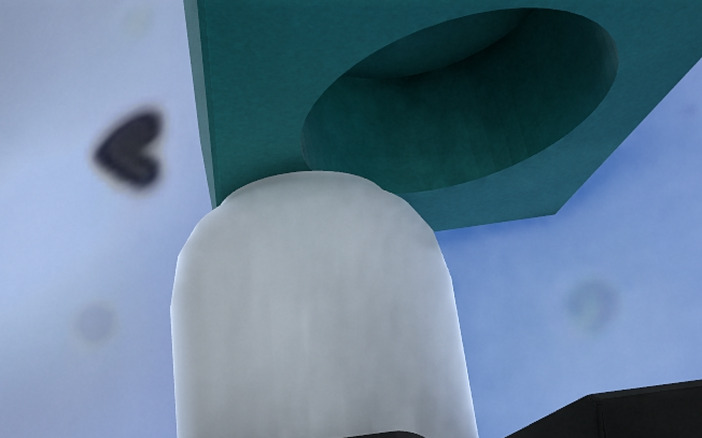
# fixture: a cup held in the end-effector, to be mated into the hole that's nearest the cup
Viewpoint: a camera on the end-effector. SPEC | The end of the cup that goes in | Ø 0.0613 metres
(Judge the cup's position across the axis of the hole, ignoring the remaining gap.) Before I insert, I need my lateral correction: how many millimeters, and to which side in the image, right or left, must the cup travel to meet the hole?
36.3 mm, right
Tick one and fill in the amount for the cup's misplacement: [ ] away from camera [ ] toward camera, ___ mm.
Away from camera, 18.8 mm
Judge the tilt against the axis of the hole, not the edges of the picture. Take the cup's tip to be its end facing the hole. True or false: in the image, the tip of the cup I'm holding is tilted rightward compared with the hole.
True
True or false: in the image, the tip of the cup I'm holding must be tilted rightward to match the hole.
False
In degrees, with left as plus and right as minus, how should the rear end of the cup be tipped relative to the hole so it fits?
-5°
